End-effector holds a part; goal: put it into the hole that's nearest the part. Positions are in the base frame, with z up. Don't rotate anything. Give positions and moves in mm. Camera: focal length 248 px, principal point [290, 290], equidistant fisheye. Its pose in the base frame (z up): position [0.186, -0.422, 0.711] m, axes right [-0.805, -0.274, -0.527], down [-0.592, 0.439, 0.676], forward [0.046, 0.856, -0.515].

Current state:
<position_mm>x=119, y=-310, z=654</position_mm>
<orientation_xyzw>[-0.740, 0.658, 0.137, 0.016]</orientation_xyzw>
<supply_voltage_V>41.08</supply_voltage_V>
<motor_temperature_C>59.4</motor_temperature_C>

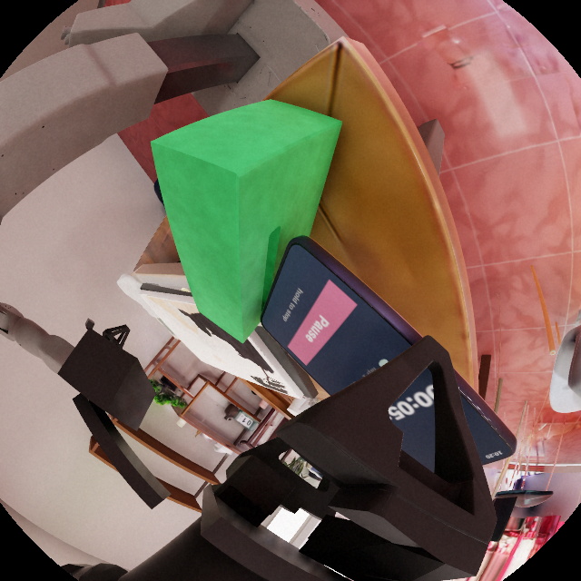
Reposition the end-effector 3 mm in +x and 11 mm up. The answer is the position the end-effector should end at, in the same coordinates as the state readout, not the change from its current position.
x=122, y=-310, z=665
